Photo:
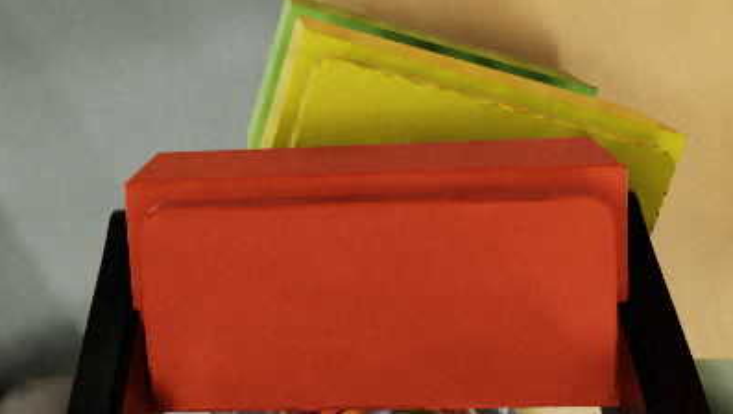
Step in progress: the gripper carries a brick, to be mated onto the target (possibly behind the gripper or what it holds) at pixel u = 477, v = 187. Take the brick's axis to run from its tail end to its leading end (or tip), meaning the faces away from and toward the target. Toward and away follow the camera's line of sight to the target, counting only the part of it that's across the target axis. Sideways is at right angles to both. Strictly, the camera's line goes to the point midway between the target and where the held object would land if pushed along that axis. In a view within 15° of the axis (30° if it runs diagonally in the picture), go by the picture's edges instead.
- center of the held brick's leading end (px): [374, 249]
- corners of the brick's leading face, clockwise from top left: [155, 151], [592, 135], [595, 347], [170, 355]
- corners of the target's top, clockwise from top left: [318, 52], [683, 154], [625, 312], [269, 220]
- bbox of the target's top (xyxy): [269, 52, 683, 312]
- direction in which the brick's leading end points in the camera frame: [0.08, -0.13, 0.99]
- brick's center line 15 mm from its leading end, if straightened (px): [389, 289]
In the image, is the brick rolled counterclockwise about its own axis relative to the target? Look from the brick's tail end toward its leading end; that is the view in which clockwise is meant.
yes
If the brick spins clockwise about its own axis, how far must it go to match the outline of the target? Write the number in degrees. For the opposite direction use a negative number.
19
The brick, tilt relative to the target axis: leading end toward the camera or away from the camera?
away
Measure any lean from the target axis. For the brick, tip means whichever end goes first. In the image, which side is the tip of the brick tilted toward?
Right
